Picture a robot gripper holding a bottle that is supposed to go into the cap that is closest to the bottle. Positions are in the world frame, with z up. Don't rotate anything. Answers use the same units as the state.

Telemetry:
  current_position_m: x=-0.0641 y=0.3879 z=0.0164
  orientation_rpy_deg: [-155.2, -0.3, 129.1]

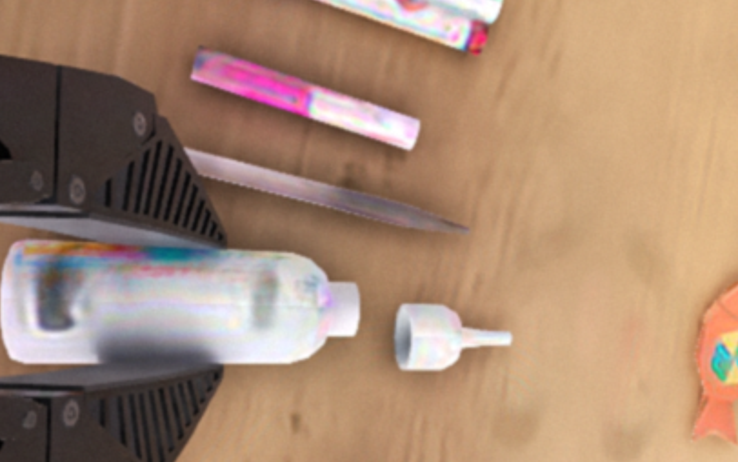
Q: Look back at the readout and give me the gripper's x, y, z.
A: x=-0.0641 y=0.3879 z=0.0164
